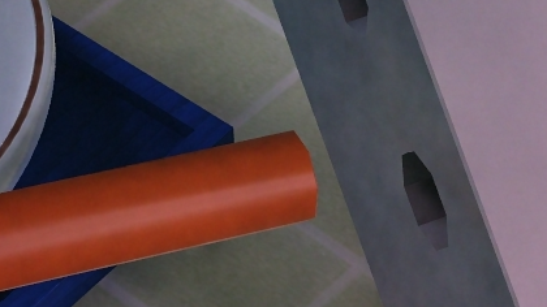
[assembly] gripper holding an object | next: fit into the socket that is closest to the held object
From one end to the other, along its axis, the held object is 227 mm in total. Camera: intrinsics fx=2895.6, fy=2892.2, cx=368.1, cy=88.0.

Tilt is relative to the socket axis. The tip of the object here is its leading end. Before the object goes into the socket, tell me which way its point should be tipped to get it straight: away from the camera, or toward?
Toward
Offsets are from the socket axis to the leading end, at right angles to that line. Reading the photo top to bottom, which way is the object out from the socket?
Toward the top
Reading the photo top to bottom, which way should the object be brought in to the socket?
Toward the bottom
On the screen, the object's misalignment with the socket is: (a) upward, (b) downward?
(a) upward
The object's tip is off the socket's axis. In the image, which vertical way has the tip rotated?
Down
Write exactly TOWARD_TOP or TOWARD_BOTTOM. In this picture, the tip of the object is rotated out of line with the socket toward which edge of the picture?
TOWARD_BOTTOM
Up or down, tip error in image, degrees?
Down 6°
